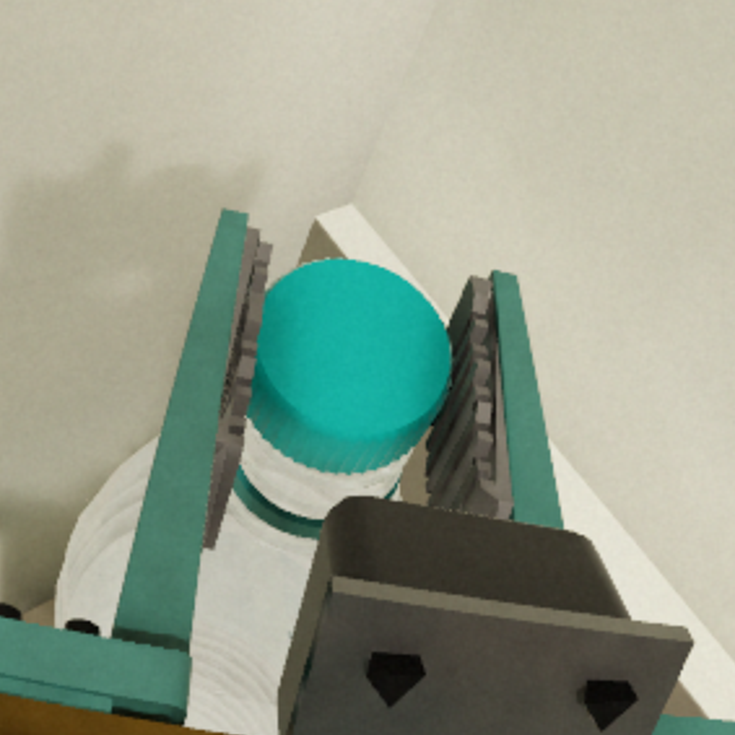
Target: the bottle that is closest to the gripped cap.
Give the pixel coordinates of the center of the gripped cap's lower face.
(336, 380)

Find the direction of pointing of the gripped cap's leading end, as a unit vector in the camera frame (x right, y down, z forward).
[-0.29, 0.48, 0.83]

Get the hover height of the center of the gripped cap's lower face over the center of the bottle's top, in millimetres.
3.5

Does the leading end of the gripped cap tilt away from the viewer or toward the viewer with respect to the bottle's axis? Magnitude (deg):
8 degrees away

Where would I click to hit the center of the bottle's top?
(333, 408)

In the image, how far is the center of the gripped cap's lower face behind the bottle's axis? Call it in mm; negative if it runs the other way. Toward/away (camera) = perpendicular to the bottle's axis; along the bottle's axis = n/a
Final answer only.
2.6

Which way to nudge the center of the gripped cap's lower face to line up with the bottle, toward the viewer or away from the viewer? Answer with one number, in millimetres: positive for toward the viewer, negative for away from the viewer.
2.6

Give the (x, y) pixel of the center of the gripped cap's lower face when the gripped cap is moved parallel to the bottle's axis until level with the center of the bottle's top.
(330, 392)

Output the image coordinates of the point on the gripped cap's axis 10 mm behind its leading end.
(351, 349)

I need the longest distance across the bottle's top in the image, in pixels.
179

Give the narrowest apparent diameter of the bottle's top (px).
142

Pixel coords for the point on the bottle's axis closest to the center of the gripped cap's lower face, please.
(339, 396)
